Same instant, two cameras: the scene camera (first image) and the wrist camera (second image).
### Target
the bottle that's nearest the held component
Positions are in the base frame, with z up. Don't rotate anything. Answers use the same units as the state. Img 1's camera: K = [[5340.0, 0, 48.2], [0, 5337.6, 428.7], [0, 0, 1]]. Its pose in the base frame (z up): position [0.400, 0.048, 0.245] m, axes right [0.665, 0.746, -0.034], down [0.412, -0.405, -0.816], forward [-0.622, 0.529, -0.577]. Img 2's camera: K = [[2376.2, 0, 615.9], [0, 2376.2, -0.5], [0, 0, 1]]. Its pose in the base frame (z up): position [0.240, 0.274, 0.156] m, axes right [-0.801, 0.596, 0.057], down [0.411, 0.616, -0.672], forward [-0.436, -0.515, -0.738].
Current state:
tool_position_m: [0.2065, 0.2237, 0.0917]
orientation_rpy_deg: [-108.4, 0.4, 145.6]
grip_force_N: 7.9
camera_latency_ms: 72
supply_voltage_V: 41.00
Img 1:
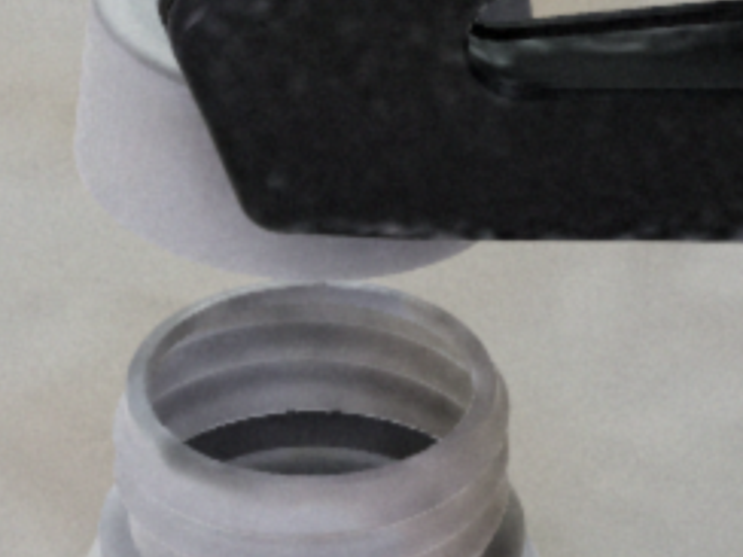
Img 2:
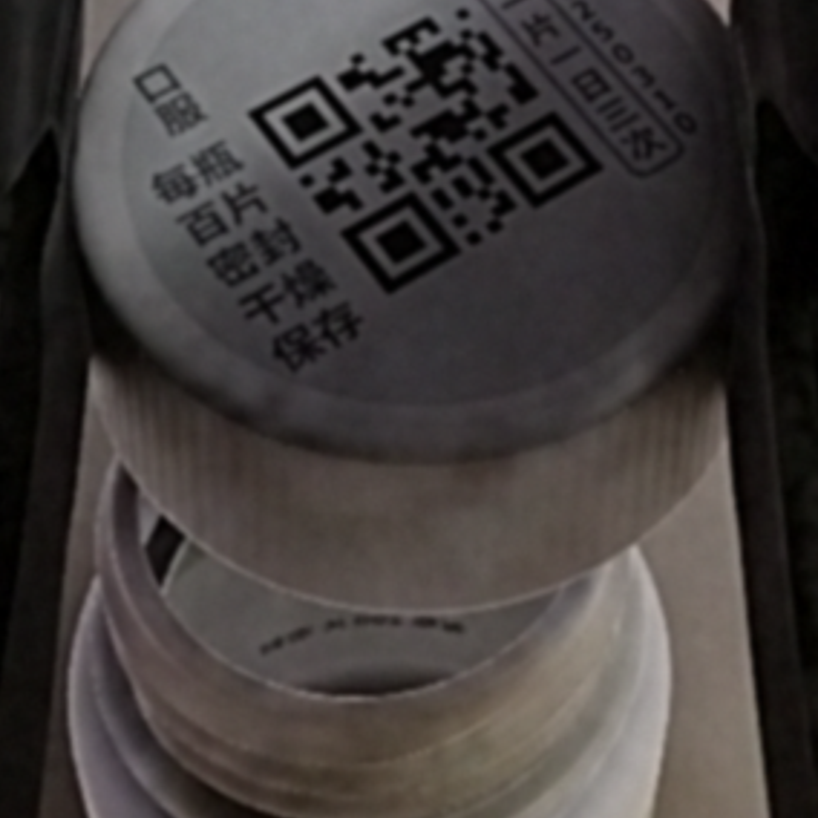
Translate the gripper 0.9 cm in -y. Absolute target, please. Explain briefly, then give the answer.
Now at [0.2065, 0.2237, 0.0917]
Move by [0.0000, -0.0090, 0.0000]
x: 0.2065 + 0.0000 = 0.2065
y: 0.2237 - 0.0090 = 0.2147
z: 0.0917 + 0.0000 = 0.0917
So: [0.2065, 0.2147, 0.0917]
